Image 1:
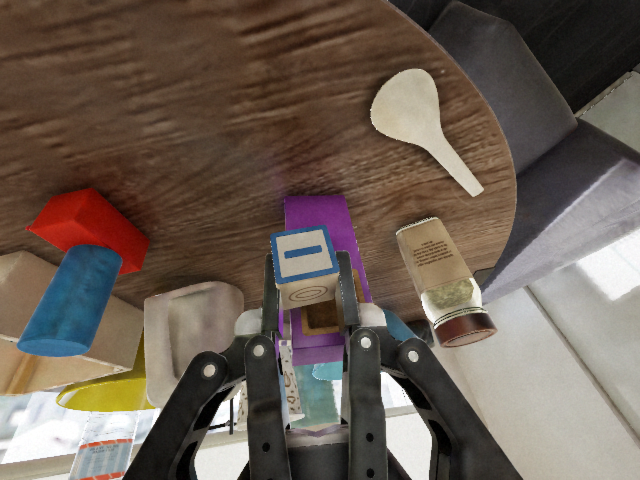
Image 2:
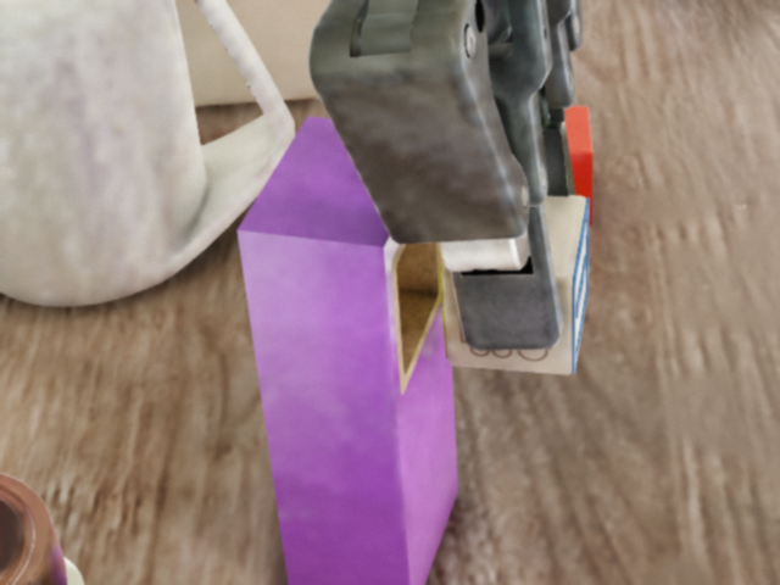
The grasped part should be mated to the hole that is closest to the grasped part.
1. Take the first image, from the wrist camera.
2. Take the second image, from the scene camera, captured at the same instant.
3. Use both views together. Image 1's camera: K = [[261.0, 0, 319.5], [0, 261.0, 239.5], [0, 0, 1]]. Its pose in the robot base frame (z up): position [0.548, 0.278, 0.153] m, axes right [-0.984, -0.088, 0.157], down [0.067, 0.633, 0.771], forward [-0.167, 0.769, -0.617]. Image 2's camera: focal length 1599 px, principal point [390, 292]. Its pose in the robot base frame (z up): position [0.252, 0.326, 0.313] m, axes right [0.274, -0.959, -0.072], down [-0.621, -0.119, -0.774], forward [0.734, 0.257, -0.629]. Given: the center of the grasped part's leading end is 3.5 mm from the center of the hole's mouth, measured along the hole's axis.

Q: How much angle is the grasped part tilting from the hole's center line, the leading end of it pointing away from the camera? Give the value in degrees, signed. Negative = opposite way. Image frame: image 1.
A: 0.8
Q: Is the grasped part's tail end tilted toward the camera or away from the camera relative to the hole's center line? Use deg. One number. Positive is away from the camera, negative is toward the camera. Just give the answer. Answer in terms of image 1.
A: -0.8
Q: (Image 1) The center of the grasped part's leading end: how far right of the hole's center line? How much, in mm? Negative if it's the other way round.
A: -18
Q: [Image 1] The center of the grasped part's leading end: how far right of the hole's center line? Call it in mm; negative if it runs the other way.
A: -18
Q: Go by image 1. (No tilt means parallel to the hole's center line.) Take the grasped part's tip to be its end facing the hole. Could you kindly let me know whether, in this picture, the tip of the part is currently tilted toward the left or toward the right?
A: The tip is tilted toward the right.
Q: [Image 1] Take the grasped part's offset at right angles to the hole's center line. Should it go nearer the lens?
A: Yes
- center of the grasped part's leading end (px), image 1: [303, 282]
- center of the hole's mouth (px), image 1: [332, 299]
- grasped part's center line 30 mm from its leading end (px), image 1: [301, 250]
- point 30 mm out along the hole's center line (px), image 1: [340, 270]
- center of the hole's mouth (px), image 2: [418, 280]
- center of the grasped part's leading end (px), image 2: [452, 277]
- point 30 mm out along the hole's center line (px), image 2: [550, 296]
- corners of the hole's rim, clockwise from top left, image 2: [432, 184], [438, 296], [404, 378], [395, 262]
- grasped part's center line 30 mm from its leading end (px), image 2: [580, 287]
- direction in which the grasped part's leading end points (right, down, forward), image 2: [-0.98, -0.08, 0.20]
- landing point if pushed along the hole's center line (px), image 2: [438, 275]
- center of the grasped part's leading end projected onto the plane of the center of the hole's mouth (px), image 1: [303, 285]
